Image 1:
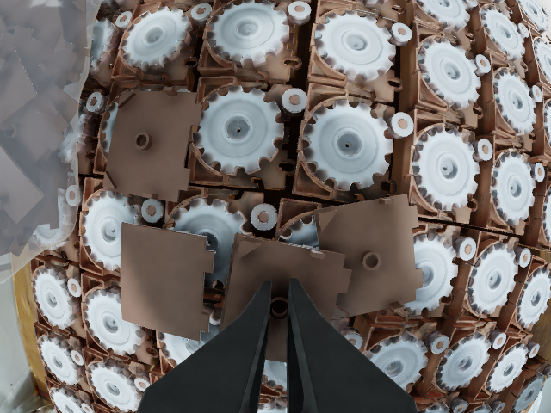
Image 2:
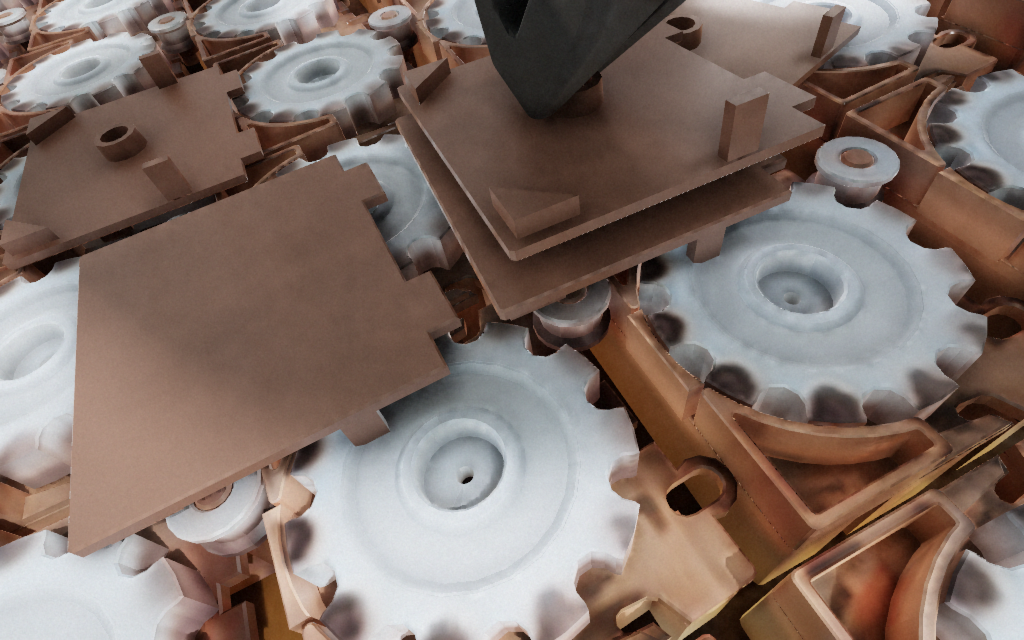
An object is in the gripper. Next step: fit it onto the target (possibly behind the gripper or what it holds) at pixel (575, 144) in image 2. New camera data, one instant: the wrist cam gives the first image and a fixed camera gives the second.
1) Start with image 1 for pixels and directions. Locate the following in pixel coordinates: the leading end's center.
(284, 306)
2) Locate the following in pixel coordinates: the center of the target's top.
(278, 301)
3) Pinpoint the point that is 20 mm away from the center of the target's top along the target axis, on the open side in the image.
(277, 319)
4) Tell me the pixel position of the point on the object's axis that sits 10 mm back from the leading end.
(285, 314)
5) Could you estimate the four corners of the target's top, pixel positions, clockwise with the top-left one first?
(234, 232), (347, 254), (318, 359), (216, 339)
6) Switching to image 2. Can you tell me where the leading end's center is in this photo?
(587, 109)
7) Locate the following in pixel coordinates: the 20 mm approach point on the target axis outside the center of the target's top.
(569, 27)
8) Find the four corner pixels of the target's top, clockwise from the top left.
(391, 118), (624, 35), (820, 179), (498, 315)
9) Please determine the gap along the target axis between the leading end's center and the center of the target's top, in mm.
5 mm
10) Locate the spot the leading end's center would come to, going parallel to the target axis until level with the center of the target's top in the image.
(588, 137)
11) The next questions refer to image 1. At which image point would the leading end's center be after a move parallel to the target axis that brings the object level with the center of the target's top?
(285, 302)
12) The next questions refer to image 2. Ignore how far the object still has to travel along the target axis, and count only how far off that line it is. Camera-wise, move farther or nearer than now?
Nearer
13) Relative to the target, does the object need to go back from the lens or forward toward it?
Forward toward the lens, 2 mm.
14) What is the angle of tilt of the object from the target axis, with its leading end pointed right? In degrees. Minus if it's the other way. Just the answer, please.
1
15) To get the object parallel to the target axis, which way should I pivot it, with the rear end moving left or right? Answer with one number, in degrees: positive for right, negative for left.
1
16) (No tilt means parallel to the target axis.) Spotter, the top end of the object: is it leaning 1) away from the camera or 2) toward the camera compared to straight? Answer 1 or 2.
1
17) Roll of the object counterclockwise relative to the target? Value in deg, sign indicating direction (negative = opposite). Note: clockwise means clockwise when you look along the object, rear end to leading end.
1
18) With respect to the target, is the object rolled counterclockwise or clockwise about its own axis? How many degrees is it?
counterclockwise, 1°
